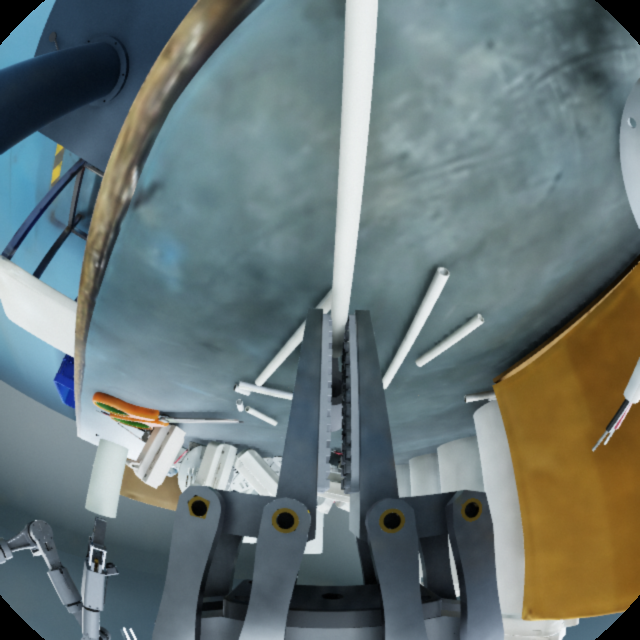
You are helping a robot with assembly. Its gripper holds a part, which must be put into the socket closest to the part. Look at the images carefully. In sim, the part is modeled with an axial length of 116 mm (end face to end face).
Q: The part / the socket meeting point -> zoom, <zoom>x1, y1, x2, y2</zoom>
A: <zoom>260, 290, 410, 440</zoom>
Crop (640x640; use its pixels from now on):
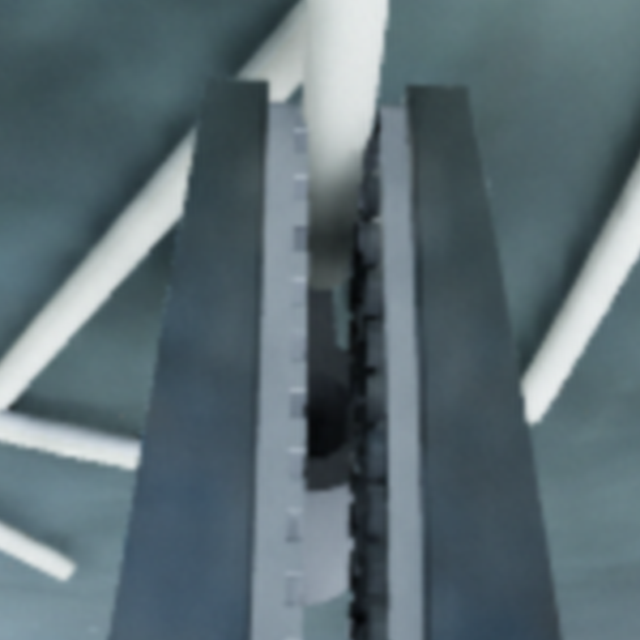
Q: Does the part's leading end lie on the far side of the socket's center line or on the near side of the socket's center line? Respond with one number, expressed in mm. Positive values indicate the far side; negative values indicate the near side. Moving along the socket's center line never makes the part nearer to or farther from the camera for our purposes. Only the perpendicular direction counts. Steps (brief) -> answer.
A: Leading end at [322, 264], socket at [311, 415]
Gap along the axis ≈ 23.8 mm
Pushed straight in, it lands at [314, 384]
Its miss has a component of 30.8 px to the far side
Scale that way ≈ 8.67 px/mm
Offset = 30.8 / 8.67 = 3.6 mm
Answer: +3.6
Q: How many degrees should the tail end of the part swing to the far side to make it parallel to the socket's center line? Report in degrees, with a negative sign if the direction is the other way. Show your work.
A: If it were straight, the part would be seen about 32° from end-on
It's seen about 32° from end-on
Its tail end leans 32 - 32 = 0°
Answer: 0
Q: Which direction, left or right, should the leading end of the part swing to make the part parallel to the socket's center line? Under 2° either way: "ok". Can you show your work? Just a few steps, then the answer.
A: Leading end at [322, 264]
20 mm back along its center line: [337, 121]
If it were straight, that would be at [331, 123]
The difference has a component of 6.0 px right
At about 13.37 px/mm, that's 6.0 / 13.37 = 0.4 mm
Its tail end leans asin(0.4 / 20) = 1° that way, so its leading end points left
Answer: ok
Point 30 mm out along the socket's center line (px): [320, 261]
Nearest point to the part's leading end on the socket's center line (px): [318, 299]
